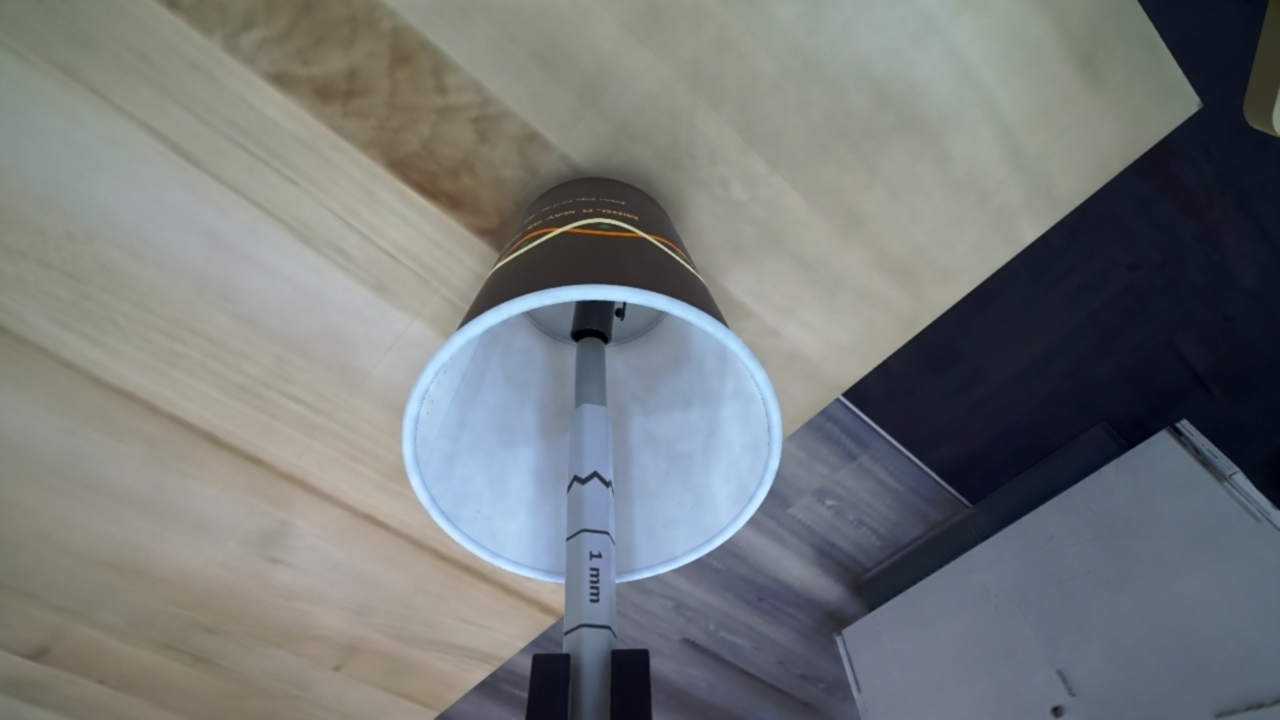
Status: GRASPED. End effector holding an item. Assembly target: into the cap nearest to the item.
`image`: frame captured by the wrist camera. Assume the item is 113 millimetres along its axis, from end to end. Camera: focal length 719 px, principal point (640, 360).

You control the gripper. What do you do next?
Tilt the item's rear end 5° to the left and 21° away from the viewer, pivoting on its leading end. Move the item 0.5 mm toward the viewer. Then slide it straight in.
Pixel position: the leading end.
(590, 348)
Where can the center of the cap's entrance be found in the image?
(590, 338)
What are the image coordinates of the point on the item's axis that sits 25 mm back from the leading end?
(590, 412)
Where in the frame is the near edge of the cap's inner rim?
(591, 330)
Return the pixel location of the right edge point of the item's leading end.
(606, 349)
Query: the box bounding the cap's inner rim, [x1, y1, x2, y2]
[573, 329, 608, 345]
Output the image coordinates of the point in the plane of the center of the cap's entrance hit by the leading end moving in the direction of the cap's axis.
(591, 339)
